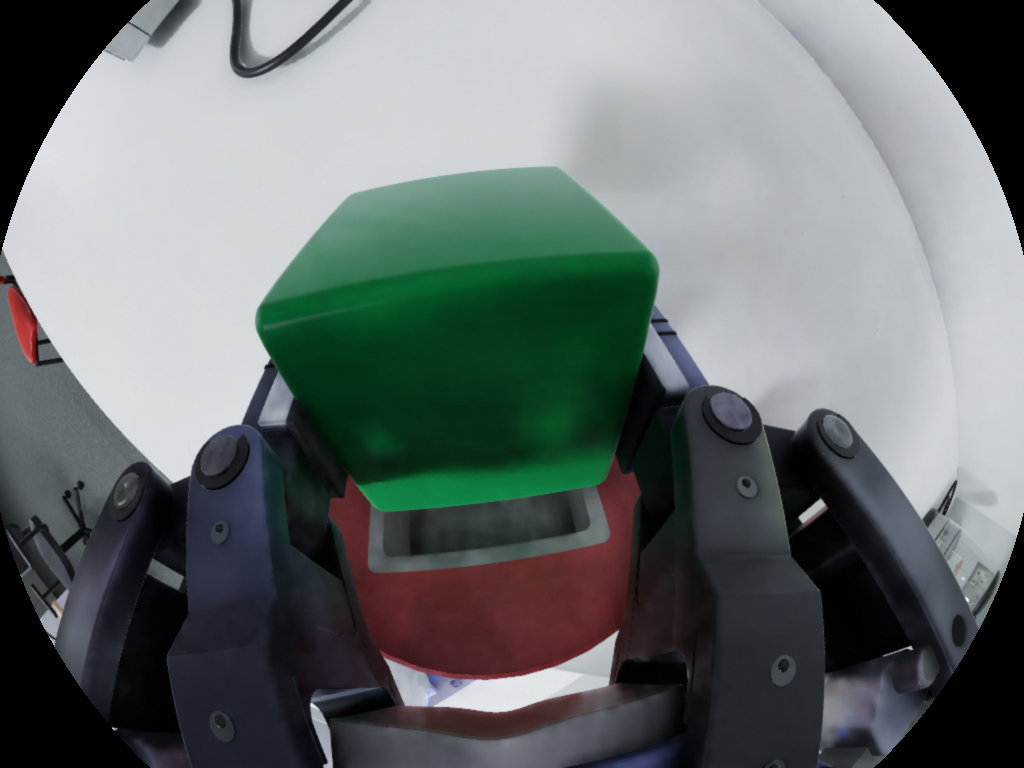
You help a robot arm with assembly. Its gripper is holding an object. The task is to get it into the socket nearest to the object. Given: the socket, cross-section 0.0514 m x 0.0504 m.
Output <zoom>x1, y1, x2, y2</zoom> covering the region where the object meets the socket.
<zoom>180, 120, 710, 650</zoom>
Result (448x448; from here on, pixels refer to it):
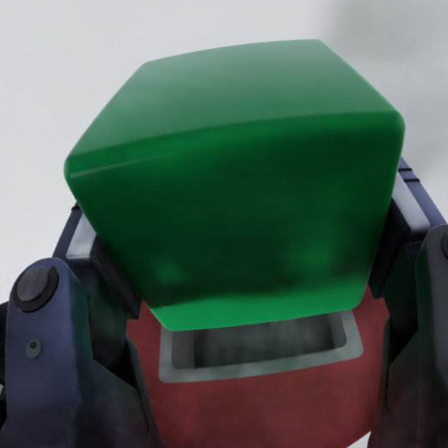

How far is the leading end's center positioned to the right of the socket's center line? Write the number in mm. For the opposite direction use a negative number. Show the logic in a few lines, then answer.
Leading end at (255, 246), socket at (250, 285)
Gap along the axis ≈ 13.8 mm
Pushed straight in, it lands at (260, 274)
Its miss has a component of 12.1 px right
Scale that way ≈ 3.13 px/mm
Offset = 12.1 / 3.13 = 3.9 mm
Answer: 3.9

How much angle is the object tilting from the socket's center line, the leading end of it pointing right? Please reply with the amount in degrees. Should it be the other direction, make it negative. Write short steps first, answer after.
Leading end at (255, 246)
50 mm back along its center line: (227, 73)
If it were straight, that would be at (225, 74)
The difference has a component of 2.4 px right
At about 5.31 px/mm, that's 2.4 / 5.31 = 0.5 mm
Its back end leans asin(0.5 / 50) = 1° that way, so its leading end points left
Answer: -1

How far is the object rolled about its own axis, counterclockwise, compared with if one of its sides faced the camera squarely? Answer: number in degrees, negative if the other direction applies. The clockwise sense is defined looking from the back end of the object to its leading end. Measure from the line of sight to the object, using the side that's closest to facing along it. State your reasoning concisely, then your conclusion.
Across its leading end, its midline runs from (173, 256) to (338, 235)
Square to the camera, that would run from (173, 260) to (336, 232)
So it's rolled about 4° clockwise
Answer: -4

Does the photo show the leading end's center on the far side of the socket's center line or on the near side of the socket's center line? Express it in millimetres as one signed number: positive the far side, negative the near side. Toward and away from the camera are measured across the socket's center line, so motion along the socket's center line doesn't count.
3.3

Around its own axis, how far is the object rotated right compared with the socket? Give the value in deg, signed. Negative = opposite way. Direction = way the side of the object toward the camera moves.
-1

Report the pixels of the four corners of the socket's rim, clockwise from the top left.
(180, 236), (311, 217), (349, 346), (171, 369)

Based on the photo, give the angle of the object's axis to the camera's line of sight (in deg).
41 degrees

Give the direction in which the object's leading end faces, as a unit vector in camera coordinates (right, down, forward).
[0.05, 0.70, 0.71]

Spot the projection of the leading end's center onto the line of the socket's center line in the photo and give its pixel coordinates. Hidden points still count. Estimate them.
(243, 258)

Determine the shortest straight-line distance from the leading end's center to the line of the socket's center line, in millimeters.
5.1 mm
